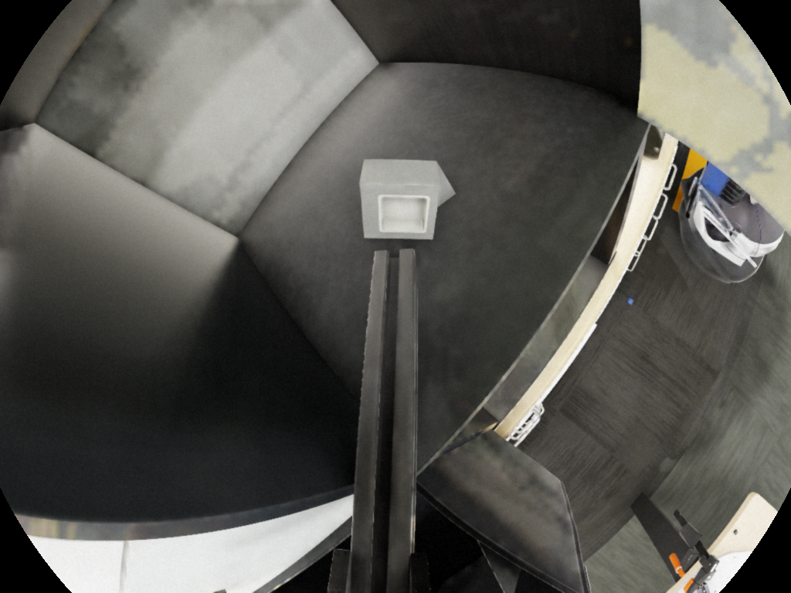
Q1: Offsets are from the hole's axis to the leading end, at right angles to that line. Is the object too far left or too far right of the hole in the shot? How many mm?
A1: Left, 4.1 mm
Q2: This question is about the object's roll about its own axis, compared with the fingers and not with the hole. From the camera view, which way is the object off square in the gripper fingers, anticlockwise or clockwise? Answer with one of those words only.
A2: anticlockwise
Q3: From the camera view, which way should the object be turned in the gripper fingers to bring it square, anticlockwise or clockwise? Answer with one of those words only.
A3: clockwise
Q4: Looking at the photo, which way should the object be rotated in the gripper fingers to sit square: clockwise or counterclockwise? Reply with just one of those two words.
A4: clockwise
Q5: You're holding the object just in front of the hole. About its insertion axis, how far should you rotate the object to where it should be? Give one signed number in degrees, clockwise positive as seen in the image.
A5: +8°
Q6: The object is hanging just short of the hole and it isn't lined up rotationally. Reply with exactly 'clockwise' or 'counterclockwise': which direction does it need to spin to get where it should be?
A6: clockwise
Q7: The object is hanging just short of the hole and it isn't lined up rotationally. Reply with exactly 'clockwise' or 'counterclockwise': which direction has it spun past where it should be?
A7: counterclockwise
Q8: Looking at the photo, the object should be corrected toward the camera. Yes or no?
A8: Yes
